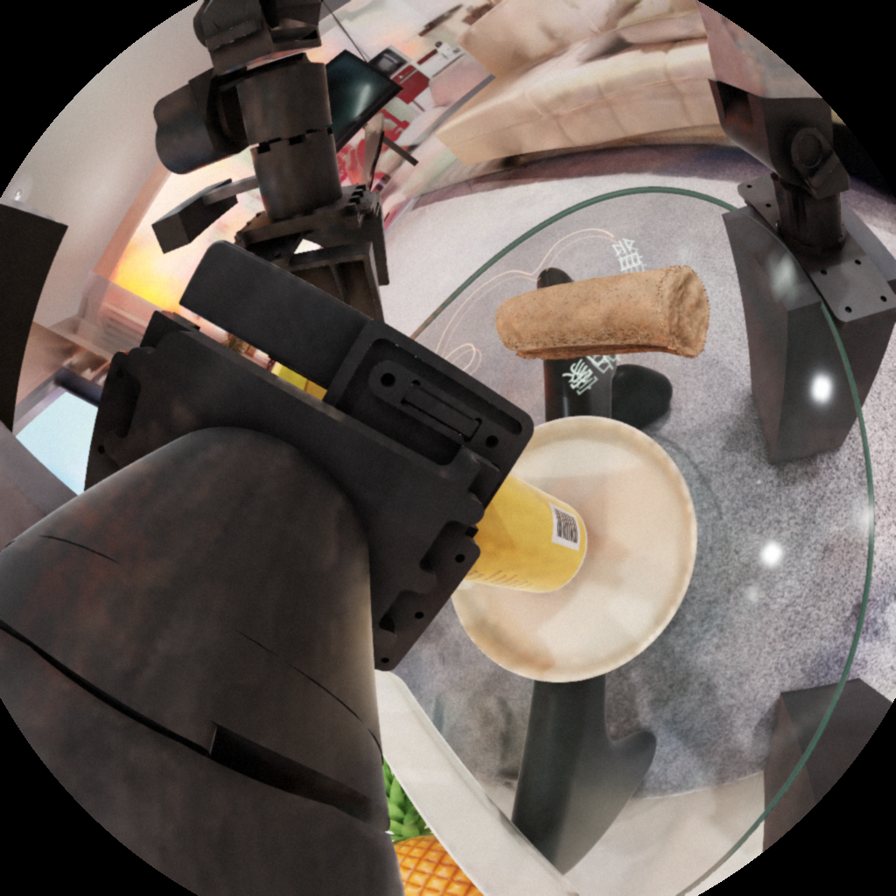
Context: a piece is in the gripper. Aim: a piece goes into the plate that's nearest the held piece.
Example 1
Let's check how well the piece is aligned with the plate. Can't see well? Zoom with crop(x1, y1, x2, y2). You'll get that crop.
crop(320, 280, 860, 820)
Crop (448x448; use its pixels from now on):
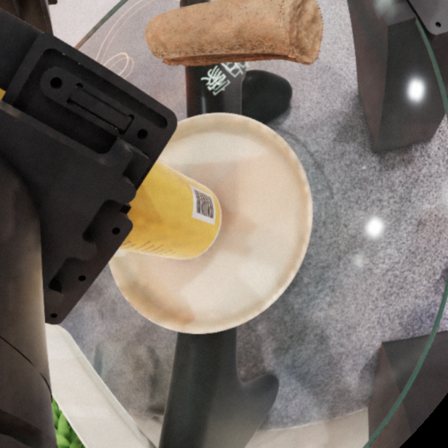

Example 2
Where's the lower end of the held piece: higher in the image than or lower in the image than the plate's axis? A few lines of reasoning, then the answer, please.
Leading end at (187, 221), plate at (191, 218)
Gap along the axis ≈ 4.5 mm
Pushed straight in, it lands at (189, 221)
Its miss has a component of 3.1 px toward the bottom of the picture
Scale that way ≈ 1.17 px/mm
Offset = 3.1 / 1.17 = 2.6 mm
So: lower

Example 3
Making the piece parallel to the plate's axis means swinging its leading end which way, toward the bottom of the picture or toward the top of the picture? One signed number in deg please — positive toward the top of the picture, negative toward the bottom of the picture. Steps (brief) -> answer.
Leading end at (187, 221)
50 mm back along its center line: (149, 208)
If it were straight, that would be at (152, 211)
The difference has a component of 1.9 px toward the top of the picture
At about 1.4 px/mm, that's 1.9 / 1.4 = 1.4 mm
Its rear end leans asin(1.4 / 50) = 2° that way, so its leading end points toward the bottom of the picture
So: 2

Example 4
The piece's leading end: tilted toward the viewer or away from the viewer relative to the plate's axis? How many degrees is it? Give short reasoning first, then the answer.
If it were straight, the piece would be seen about 31° from end-on
It's seen about 36° from end-on
Its rear end leans 36 - 31 = 5° away from the viewer, so its leading end points toward the viewer
So: 5° toward
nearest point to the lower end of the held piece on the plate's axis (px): (188, 218)
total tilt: 5°
